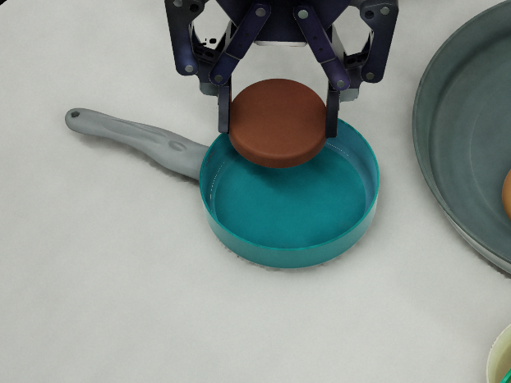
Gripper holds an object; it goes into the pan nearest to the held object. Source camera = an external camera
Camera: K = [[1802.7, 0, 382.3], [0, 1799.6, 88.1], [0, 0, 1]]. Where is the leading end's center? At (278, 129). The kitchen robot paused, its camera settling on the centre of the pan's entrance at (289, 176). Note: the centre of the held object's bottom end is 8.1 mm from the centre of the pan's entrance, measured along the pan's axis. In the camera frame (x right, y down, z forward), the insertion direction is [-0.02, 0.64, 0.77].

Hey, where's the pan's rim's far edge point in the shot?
(287, 108)
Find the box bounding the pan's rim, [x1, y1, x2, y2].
[201, 108, 377, 248]
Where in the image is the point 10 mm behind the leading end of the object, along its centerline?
(278, 119)
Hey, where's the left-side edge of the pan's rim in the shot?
(201, 179)
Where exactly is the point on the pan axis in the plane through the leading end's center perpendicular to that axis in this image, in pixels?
(289, 168)
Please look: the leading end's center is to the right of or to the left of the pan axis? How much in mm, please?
Left, 6 mm
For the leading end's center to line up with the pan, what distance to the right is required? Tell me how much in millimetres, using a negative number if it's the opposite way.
6
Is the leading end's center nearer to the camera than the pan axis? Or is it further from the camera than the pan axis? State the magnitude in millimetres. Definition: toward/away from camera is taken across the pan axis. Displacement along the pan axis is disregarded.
Further, 32 mm
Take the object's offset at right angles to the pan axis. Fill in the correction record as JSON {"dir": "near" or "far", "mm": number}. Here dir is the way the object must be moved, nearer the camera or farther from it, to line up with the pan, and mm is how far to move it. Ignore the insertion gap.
{"dir": "near", "mm": 32}
